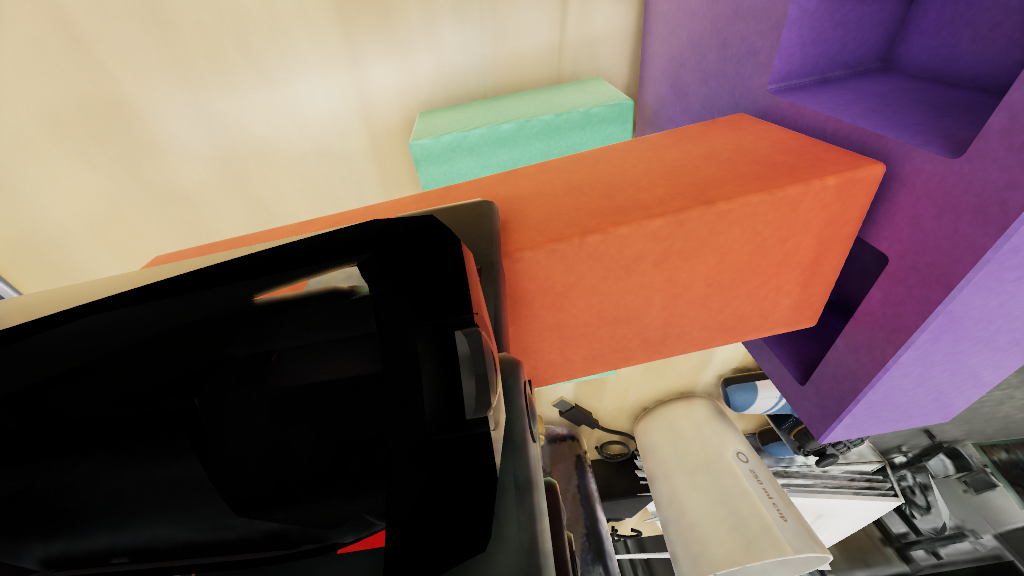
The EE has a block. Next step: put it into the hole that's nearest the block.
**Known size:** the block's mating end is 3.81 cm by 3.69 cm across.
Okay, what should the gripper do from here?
Swing the block's rear end 2° toward the top of the picture, pivoting on its leading end. Twist it 3° clockwise, as seen from its rear end. Move the block 13 mm toward the bottom of the picture and 7 mm further from the camera. Then push it straight in.

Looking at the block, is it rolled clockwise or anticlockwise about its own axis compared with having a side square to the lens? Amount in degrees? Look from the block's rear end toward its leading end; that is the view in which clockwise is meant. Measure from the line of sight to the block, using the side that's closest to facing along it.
36° clockwise

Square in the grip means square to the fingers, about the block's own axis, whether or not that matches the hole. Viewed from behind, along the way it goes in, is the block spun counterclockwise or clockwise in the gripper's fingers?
counterclockwise

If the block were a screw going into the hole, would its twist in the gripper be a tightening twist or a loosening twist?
It would be a loosening twist of 7 degrees.

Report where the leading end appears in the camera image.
(778, 214)

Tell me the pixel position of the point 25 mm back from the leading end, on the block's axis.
(670, 239)

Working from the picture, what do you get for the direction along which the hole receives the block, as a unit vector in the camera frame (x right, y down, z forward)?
[0.98, -0.19, -0.02]

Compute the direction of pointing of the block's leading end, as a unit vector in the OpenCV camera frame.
[0.97, -0.23, -0.03]

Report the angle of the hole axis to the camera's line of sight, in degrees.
55

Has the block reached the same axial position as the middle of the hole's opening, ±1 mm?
yes

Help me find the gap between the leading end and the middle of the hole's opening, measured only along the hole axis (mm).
1

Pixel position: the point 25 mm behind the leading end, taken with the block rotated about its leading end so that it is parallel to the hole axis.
(670, 235)

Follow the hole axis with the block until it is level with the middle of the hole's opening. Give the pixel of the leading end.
(783, 213)
